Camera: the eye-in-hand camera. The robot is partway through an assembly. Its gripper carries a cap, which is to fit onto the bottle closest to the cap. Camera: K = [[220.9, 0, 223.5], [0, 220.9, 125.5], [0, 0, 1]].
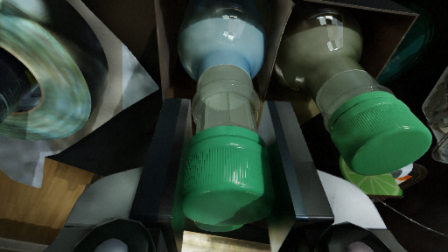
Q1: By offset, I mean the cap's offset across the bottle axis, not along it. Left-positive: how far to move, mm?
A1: -0.6 mm

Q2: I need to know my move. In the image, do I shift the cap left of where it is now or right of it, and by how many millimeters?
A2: Right of it, 0.6 mm

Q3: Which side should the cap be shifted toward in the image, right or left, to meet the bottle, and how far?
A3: Right, 0.6 mm

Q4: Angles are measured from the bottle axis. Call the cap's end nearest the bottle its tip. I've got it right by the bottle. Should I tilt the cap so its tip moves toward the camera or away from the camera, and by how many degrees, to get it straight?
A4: Tip away from the camera, 4°

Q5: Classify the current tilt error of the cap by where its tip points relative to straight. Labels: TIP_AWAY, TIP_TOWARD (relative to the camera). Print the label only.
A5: TIP_TOWARD
